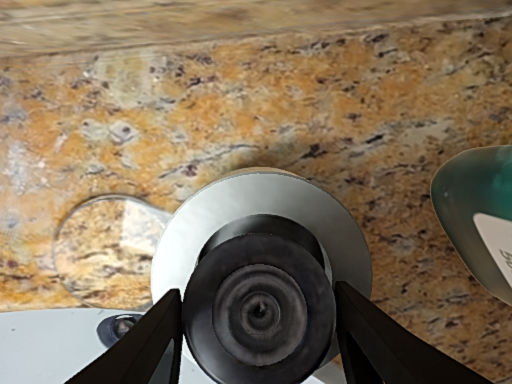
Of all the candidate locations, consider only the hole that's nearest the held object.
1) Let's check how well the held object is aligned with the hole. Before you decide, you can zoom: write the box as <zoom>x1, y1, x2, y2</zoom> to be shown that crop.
<zoom>110, 104, 390, 384</zoom>
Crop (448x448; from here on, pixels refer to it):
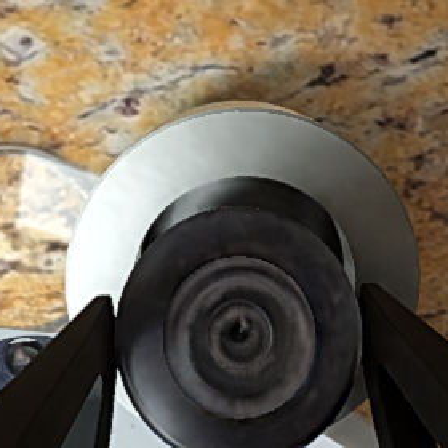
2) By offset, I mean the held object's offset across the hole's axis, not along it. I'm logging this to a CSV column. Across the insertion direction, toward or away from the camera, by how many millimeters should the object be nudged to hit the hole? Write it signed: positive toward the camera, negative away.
4
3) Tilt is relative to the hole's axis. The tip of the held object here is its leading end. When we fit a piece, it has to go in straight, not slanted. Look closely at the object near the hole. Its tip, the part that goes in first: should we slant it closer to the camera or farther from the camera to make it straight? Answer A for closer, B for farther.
A
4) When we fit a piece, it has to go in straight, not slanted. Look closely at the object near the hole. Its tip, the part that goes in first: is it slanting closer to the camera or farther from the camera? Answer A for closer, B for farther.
B
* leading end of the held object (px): (237, 327)
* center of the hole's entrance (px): (244, 286)
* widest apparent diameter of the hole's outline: 224 px
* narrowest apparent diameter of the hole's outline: 213 px
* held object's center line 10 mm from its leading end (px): (238, 331)
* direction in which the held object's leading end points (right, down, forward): [0.00, 0.26, 0.97]
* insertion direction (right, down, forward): [-0.03, -0.12, 0.99]
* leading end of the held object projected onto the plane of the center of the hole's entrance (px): (236, 303)
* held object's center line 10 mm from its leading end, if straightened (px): (239, 351)
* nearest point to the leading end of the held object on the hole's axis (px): (247, 307)
